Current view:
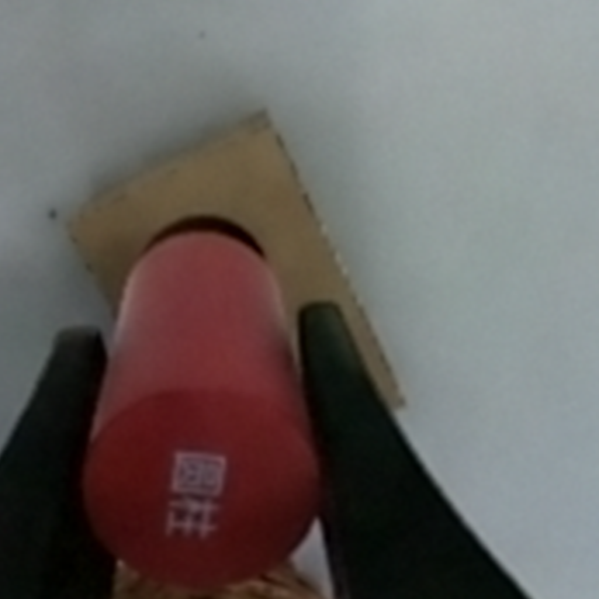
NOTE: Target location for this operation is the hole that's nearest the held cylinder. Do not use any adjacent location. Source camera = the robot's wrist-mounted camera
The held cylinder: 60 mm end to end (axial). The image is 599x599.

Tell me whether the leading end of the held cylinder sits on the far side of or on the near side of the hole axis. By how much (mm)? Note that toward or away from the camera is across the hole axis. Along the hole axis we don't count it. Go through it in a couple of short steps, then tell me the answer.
Leading end at (202, 303), hole at (202, 277)
Gap along the axis ≈ 35.9 mm
Pushed straight in, it lands at (209, 255)
Its miss has a component of 23.6 px to the near side
Scale that way ≈ 4.2 px/mm
Offset = 23.6 / 4.2 = 5.6 mm
=> 5.6 mm to the near side
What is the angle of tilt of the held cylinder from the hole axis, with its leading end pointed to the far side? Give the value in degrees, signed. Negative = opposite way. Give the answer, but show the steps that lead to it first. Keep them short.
If it were straight, the held cylinder would be seen about 18° from end-on
It's seen about 23° from end-on
Its rear end leans 23 - 18 = 5° to the far side, so its leading end points to the near side
=> -5
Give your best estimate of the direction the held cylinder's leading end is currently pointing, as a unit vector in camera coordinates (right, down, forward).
[-0.01, -0.29, 0.96]
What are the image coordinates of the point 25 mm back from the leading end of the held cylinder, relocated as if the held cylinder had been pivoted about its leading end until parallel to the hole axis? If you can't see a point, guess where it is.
(195, 352)
